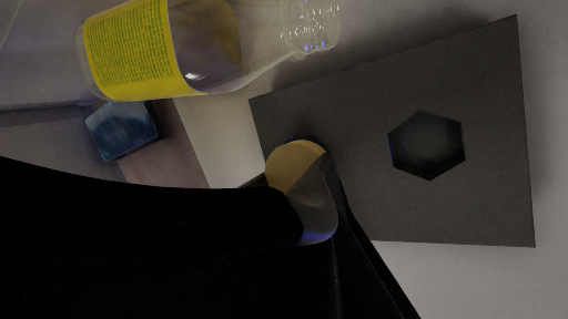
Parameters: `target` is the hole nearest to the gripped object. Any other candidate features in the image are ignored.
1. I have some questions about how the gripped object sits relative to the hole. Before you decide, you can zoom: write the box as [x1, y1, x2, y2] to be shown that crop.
[260, 110, 380, 230]
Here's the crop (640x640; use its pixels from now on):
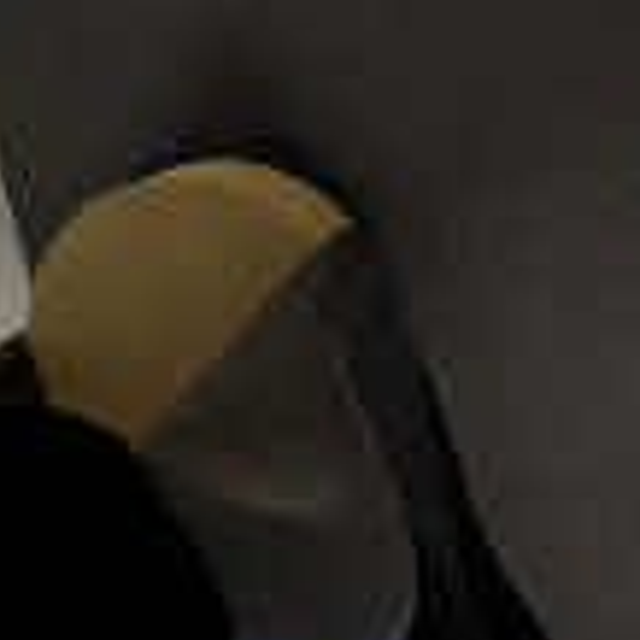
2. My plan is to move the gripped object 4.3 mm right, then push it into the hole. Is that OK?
No. That move goes the wrong way. Swing the gripped object's back end 7° left and 7° down in the image, pivoting on its leading end. Shift the gripped object 4.3 mm left. Then push it straight in.
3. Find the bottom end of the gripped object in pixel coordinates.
(228, 320)
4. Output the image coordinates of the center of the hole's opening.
(238, 278)
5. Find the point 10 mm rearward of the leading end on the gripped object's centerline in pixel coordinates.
(195, 343)
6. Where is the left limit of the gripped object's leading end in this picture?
(80, 298)
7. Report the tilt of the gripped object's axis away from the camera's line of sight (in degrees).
21
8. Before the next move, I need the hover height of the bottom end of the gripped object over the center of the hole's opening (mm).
12.3
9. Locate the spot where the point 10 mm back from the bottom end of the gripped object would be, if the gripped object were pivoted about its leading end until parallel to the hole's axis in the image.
(183, 354)
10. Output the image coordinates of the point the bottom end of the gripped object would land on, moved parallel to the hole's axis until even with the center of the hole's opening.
(275, 284)
